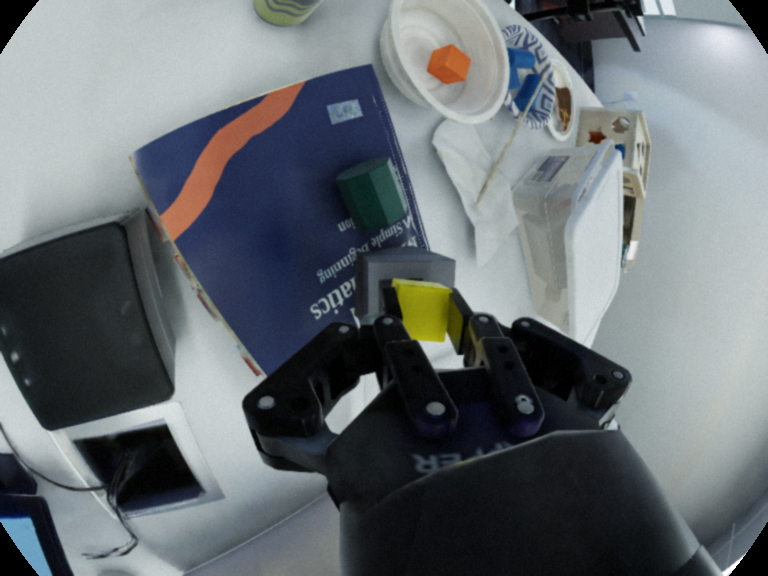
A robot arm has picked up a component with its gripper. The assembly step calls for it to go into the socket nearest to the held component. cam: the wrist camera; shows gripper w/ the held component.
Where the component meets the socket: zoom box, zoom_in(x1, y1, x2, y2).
zoom_in(330, 230, 450, 350)
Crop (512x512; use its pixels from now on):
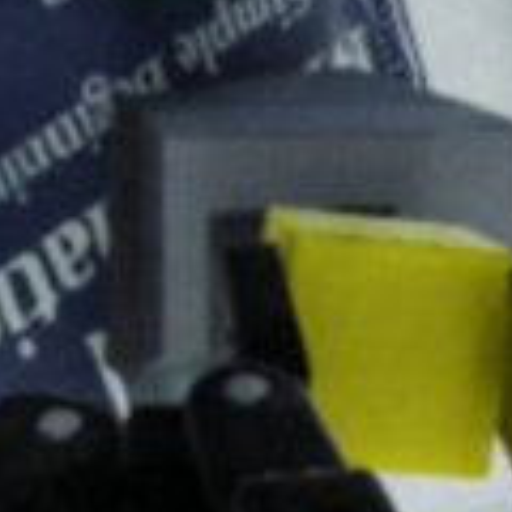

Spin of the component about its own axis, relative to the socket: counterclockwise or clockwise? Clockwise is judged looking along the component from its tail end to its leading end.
clockwise

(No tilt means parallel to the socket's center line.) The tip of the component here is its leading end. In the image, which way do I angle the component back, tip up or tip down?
Tip up

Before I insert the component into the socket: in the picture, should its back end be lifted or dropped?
Dropped

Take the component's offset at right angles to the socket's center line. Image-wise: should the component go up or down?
Down

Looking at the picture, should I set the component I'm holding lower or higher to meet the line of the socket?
lower

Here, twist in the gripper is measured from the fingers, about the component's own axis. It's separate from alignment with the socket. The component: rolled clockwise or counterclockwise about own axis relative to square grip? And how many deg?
clockwise, 7°

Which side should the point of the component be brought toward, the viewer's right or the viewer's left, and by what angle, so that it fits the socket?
The viewer's left, 5°
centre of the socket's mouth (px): (302, 302)
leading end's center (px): (354, 316)
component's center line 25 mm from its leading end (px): (388, 352)
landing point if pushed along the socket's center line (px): (324, 282)
